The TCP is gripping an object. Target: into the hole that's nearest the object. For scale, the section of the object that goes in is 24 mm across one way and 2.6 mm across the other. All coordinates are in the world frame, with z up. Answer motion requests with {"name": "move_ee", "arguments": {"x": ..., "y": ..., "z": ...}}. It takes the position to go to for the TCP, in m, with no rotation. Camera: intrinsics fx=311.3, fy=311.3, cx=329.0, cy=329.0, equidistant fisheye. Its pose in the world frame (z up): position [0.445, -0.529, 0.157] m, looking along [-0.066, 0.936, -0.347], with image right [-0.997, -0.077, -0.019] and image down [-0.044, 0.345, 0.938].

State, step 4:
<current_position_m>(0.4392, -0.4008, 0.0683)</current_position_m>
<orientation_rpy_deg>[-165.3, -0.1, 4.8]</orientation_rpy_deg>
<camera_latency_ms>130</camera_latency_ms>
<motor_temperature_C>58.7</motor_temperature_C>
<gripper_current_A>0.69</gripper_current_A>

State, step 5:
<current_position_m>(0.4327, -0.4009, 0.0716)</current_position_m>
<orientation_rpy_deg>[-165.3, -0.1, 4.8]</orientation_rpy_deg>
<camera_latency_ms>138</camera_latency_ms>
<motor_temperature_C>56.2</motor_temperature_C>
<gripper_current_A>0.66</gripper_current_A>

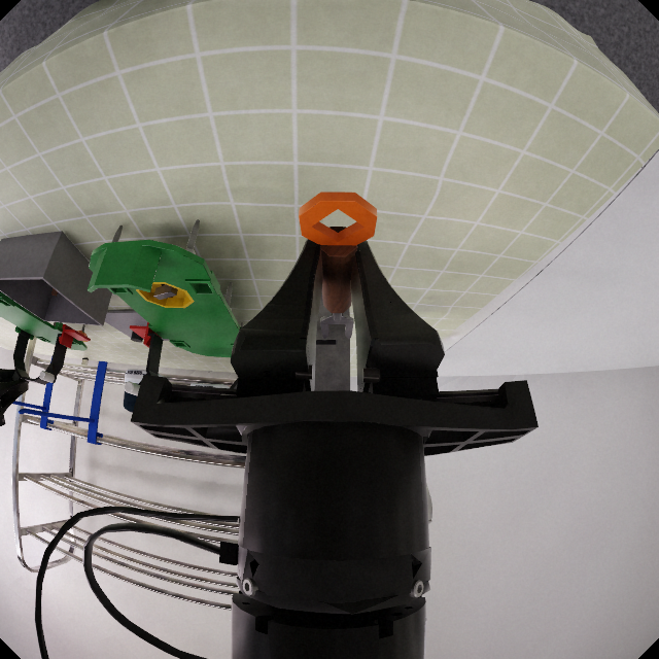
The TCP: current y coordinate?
-0.4009

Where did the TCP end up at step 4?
(0.4392, -0.4008, 0.0683)
